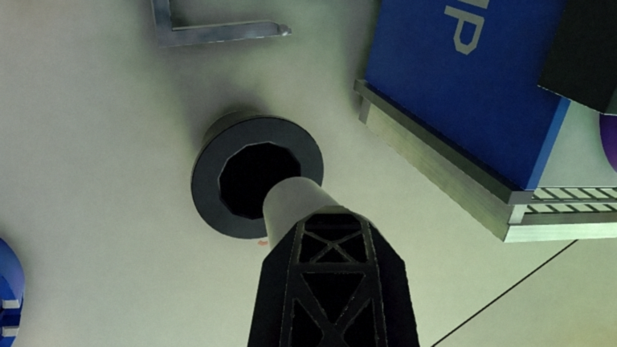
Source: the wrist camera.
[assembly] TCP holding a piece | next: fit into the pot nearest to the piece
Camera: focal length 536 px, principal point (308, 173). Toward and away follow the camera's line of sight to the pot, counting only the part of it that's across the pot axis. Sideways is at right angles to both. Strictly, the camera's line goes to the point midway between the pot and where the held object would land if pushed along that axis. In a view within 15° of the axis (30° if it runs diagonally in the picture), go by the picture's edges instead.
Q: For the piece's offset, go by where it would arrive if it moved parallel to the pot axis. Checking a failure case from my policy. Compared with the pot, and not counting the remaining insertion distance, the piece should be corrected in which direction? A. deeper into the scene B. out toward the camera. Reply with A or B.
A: A
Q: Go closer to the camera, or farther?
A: Farther.
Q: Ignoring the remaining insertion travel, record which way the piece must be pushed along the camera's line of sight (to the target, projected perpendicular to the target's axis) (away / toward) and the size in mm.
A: Away, 3.6 mm
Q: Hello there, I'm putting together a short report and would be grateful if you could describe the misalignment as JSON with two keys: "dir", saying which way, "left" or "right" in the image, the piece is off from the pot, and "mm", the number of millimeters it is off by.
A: {"dir": "right", "mm": 5.4}
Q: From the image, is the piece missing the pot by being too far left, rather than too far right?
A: No
